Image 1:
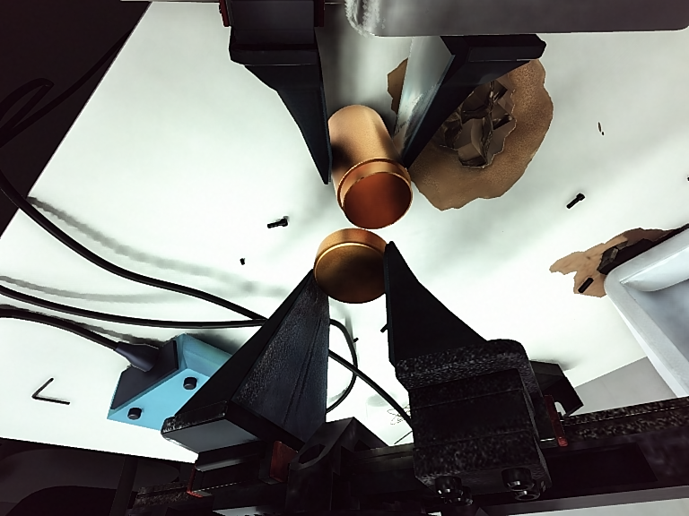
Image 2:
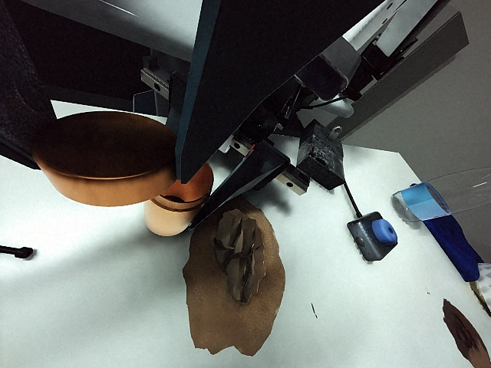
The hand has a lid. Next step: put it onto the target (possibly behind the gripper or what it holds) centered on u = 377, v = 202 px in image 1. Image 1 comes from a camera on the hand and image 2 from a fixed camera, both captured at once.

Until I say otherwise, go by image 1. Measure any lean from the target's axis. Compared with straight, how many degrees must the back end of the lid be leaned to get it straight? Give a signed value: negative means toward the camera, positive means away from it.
+12°
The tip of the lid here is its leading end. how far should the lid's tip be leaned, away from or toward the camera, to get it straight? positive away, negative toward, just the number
-12°
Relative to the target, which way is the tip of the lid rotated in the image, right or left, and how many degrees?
Right, 11 degrees
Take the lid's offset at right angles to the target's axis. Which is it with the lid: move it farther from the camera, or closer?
Move it closer to the camera, 14.6 mm.
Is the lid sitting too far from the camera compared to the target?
Yes
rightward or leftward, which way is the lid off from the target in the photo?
leftward
